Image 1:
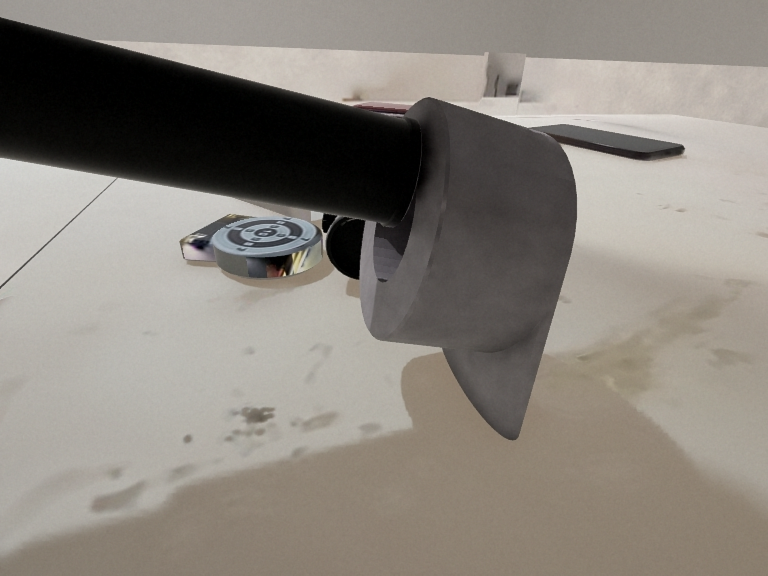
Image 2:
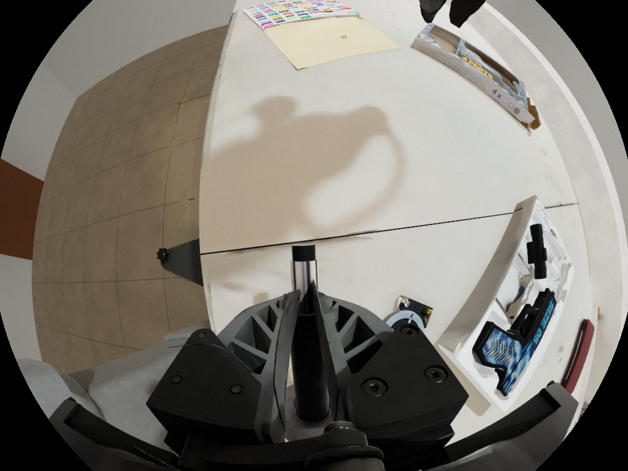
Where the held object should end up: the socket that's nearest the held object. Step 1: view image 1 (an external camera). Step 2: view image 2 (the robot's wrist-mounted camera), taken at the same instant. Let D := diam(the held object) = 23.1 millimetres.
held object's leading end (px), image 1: (402, 175)
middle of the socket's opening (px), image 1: (391, 222)
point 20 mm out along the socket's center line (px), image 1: (305, 204)
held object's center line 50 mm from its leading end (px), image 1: (146, 121)
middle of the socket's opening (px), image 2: (312, 401)
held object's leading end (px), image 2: (312, 411)
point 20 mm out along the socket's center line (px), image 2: (311, 383)
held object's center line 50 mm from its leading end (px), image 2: (309, 355)
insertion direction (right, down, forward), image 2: [0.04, 1.00, 0.05]
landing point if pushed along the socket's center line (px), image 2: (312, 411)
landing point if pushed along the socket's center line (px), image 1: (405, 175)

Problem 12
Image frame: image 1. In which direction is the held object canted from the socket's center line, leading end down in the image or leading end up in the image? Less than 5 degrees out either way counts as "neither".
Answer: neither

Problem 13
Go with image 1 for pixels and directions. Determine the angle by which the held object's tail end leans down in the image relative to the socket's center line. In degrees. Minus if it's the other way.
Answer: 2

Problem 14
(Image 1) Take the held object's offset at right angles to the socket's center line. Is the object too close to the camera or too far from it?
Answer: Too close

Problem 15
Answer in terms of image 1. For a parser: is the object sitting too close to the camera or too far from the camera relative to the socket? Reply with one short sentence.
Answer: It is too close to the camera.
